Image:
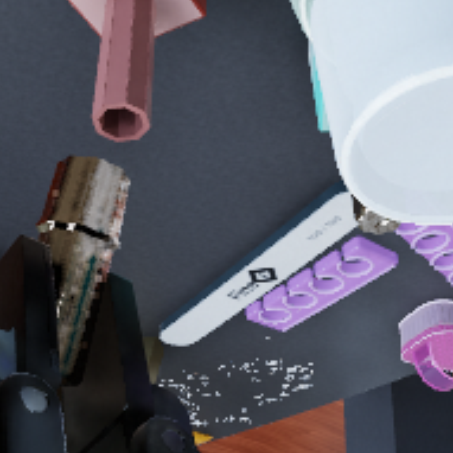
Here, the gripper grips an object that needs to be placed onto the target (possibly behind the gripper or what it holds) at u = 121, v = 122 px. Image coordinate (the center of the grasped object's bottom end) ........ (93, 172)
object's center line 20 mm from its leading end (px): (73, 254)
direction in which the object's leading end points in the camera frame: [0.23, -0.92, 0.31]
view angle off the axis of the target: 48.1 degrees
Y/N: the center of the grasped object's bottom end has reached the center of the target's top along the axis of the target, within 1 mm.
no
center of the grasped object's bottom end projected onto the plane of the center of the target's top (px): (97, 139)
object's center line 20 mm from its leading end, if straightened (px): (85, 246)
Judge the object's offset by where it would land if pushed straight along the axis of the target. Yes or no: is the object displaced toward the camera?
No
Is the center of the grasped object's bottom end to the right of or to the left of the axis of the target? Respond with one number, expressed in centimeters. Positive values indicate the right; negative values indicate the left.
-0.50
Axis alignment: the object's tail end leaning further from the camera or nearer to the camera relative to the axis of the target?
further
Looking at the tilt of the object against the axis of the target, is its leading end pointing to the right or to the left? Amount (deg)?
7.3 degrees right
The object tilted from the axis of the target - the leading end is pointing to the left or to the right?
right
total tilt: 16.0 degrees
